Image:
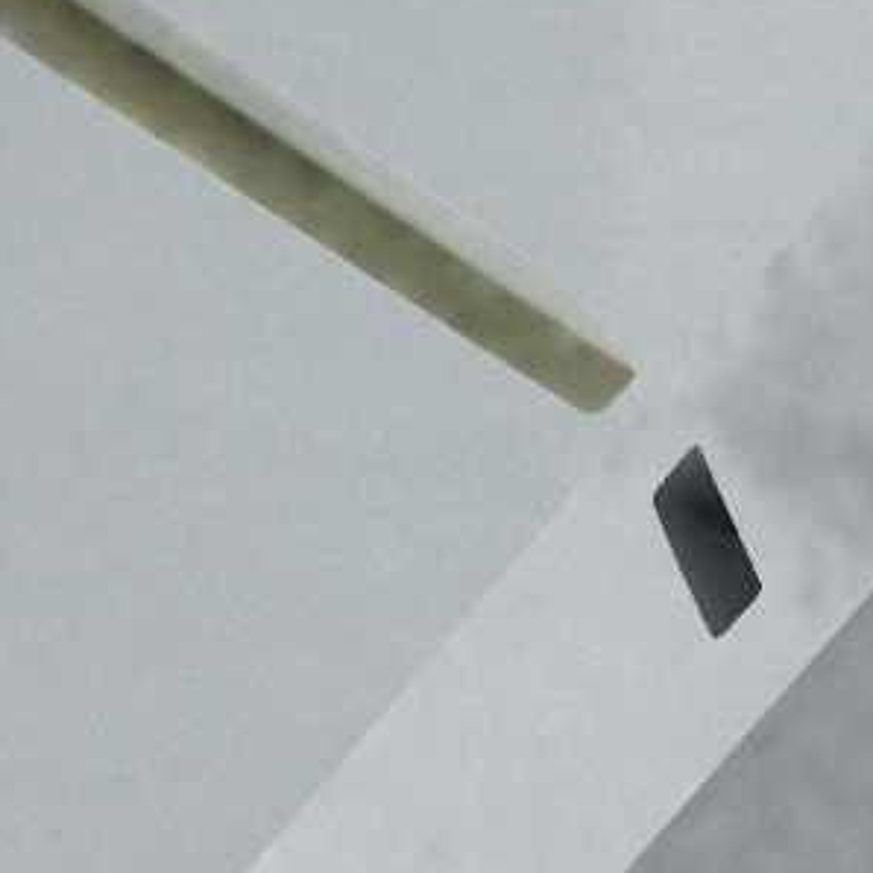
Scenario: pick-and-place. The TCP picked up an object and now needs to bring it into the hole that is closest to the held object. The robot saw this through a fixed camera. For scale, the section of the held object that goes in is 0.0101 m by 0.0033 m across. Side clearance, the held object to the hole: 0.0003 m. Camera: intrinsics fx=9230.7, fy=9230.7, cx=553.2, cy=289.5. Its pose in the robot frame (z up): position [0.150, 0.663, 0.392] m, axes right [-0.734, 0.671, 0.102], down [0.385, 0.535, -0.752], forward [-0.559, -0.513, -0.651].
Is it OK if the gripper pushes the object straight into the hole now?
No. Swing the object's back end 9 degrees down in the image and 5 degrees away from the camera, pivoting on its leading end. Twist it 11 degrees clockwise, as seen from its back end. Move the object 6 mm down in the image and 2 mm toward the camera. Then slide it straight in.
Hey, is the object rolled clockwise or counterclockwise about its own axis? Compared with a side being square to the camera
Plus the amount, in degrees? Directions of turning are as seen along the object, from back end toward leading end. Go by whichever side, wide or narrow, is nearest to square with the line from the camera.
clockwise, 12 degrees
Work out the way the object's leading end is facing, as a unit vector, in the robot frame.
[-0.67, 0.32, -0.67]
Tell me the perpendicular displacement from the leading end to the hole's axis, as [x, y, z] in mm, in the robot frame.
[4.3, 3.4, -3.8]
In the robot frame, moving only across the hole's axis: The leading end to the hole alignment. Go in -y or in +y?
+y
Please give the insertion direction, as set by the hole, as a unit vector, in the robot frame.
[-0.76, 0.37, -0.53]
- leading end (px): [578, 351]
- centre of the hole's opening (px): [705, 543]
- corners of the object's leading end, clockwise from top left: [558, 276], [642, 380], [599, 429], [516, 324]
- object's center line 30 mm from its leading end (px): [162, 77]
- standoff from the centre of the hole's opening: 10 mm
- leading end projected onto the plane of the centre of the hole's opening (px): [730, 411]
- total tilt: 10 degrees
